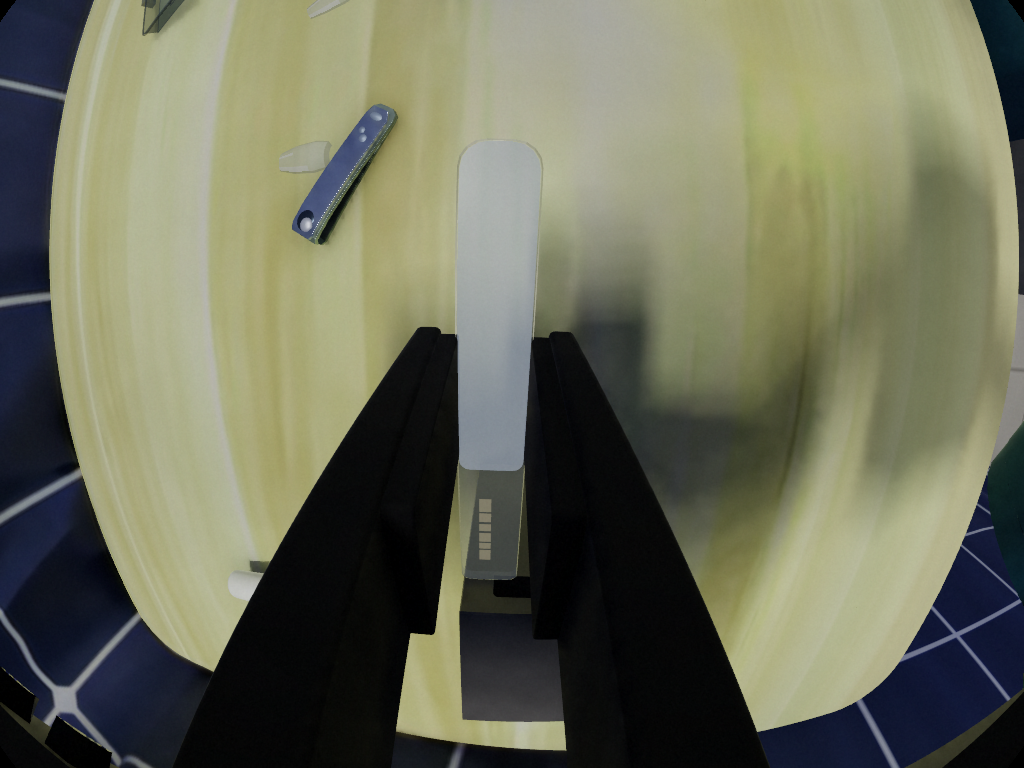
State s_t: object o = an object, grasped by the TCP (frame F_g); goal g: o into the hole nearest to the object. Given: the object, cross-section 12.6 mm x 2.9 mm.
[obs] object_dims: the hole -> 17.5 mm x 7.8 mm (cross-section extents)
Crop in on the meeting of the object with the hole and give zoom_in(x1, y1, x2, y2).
zoom_in(320, 380, 620, 680)
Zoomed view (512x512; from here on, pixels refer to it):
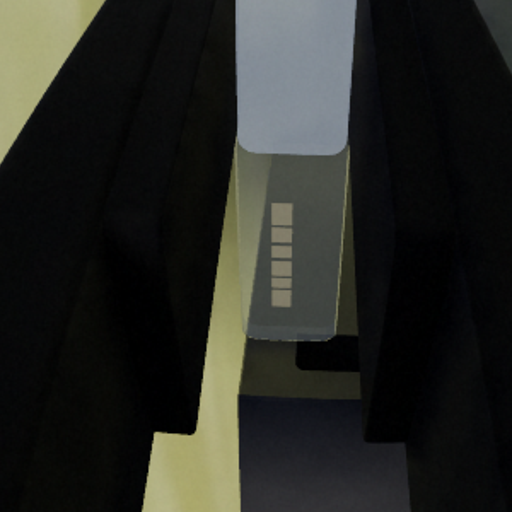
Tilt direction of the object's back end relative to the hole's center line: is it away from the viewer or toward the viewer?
Toward
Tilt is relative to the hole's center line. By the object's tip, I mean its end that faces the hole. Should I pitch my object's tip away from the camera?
No.
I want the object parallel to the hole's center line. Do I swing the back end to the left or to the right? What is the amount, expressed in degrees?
0 degrees
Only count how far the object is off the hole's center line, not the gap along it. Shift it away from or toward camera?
Toward
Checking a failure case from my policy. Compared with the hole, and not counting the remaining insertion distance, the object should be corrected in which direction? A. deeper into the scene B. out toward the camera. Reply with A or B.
B
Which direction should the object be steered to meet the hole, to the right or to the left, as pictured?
It should be steered to the right.
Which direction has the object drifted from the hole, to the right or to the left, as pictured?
It has drifted to the left.
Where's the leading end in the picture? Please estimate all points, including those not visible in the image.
[289, 334]
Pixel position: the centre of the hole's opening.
[361, 353]
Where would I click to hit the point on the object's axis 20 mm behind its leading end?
[290, 229]
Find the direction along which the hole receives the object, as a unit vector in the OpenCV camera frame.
[-0.05, 0.97, 0.24]
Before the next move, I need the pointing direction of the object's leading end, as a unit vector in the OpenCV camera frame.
[-0.04, 0.91, 0.42]
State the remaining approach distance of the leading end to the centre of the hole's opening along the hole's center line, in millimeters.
0.7 mm
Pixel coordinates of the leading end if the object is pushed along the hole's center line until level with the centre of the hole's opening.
[288, 337]
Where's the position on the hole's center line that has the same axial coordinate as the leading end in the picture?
[361, 349]
